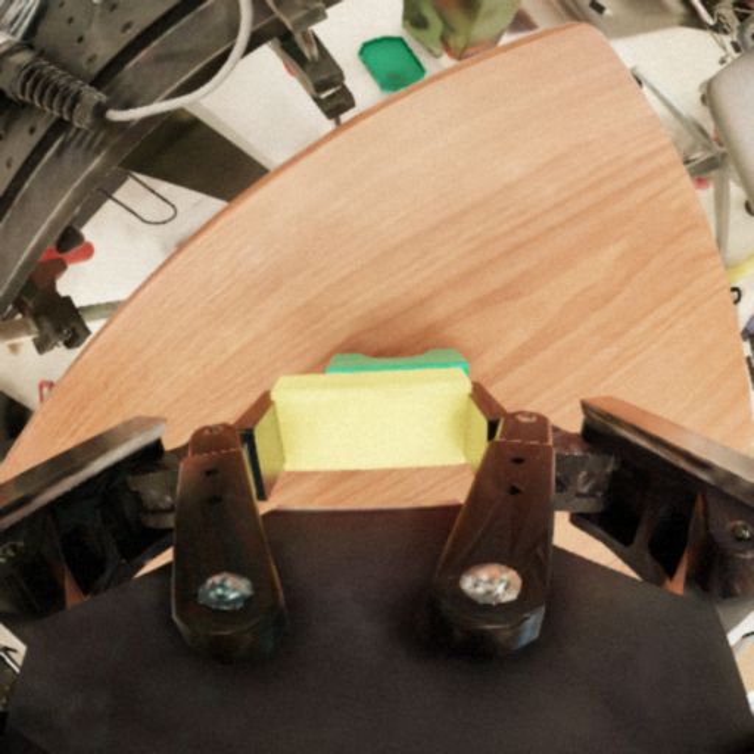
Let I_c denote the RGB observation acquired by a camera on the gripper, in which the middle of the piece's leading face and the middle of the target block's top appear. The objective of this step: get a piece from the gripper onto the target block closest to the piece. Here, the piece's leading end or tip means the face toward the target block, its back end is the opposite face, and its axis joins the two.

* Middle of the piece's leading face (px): (372, 410)
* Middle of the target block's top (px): (398, 398)
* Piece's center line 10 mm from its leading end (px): (372, 424)
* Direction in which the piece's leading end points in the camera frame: [0.00, -0.37, 0.93]
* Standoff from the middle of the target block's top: 33.3 mm
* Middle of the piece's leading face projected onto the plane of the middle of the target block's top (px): (374, 381)

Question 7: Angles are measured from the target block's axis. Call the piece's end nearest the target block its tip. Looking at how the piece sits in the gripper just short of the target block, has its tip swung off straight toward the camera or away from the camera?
Its tip has swung 6° toward the camera.

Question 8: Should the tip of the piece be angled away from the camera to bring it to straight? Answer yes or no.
yes

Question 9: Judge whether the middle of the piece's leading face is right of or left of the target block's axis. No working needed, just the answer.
Left

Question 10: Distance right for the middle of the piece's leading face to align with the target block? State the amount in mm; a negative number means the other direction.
10.1

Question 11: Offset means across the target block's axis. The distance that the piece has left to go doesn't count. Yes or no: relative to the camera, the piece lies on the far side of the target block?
No
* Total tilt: 6°
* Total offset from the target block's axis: 12.8 mm
